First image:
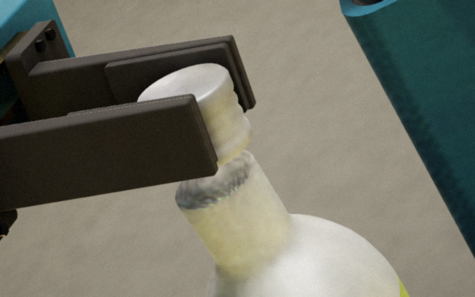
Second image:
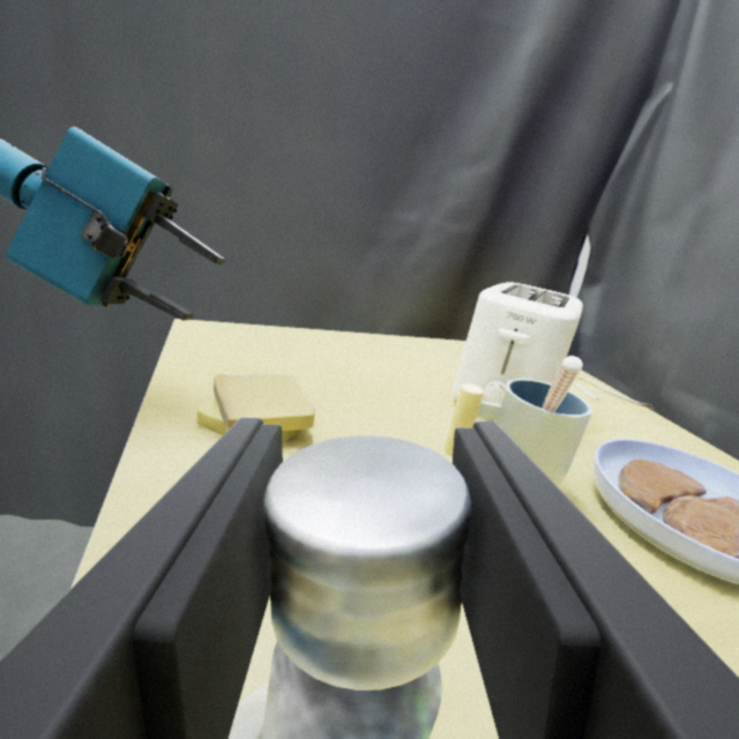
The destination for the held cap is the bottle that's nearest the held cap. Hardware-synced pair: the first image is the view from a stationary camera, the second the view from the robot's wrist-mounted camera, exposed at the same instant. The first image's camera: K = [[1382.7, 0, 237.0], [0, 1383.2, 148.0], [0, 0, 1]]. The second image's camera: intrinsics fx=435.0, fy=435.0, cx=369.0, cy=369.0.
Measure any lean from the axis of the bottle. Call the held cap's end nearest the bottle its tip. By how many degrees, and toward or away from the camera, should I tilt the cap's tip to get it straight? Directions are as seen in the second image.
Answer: 3 degrees, away from the camera.
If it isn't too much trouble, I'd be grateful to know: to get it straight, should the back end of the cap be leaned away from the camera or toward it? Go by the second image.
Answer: Toward
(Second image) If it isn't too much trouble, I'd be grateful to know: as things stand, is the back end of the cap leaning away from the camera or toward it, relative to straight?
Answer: Away
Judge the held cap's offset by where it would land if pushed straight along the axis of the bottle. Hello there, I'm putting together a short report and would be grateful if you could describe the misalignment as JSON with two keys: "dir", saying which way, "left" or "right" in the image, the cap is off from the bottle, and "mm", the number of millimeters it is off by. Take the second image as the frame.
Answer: {"dir": "left", "mm": 1.0}
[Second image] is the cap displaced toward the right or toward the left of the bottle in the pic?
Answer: toward the left
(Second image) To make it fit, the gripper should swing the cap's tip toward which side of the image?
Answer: Left
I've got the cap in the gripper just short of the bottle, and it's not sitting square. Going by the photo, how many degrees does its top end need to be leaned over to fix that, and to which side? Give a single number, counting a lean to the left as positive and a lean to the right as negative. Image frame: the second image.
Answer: -9°
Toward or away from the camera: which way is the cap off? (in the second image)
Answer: Away from the camera
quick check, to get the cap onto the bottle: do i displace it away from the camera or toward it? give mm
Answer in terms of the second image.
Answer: toward the camera, 3.0 mm
